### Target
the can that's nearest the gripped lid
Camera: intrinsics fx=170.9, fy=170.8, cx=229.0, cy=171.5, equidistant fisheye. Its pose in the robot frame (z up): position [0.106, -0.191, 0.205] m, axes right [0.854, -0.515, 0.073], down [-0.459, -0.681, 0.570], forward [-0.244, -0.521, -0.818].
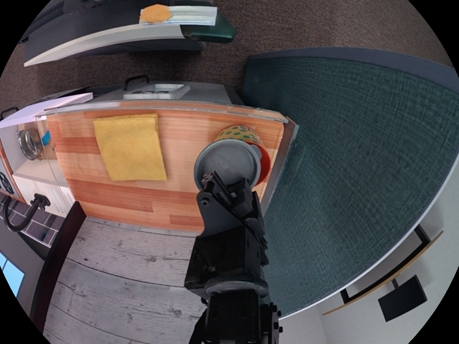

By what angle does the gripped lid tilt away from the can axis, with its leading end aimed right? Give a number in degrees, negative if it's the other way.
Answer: -11

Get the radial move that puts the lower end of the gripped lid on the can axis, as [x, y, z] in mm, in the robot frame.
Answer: [11.4, -14.8, 0.0]

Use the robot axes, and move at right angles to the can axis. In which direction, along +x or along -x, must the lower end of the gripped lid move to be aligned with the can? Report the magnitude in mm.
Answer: 11 mm +x

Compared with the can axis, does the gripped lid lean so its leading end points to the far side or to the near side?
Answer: far side

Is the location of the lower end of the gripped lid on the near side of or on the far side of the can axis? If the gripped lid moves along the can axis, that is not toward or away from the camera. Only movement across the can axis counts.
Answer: near side

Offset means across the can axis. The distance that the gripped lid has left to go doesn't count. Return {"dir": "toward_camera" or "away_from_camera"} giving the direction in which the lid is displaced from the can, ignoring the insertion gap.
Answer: {"dir": "toward_camera"}

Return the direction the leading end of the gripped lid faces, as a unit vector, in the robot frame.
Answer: [-0.23, -0.07, -0.97]

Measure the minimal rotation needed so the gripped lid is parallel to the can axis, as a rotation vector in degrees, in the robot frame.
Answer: [4, -14, 0]

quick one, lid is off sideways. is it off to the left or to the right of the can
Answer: to the left

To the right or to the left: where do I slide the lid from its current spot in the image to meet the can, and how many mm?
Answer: To the right, 16 mm
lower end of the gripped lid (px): x=227, y=170
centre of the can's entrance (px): x=242, y=168
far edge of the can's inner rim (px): x=245, y=189
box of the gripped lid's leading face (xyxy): [198, 142, 253, 194]
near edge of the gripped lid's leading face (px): x=220, y=143
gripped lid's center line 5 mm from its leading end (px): x=228, y=172
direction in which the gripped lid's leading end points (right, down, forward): [-0.23, -0.40, 0.89]
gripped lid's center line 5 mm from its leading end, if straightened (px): x=227, y=173
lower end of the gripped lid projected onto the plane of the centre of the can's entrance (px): x=226, y=163
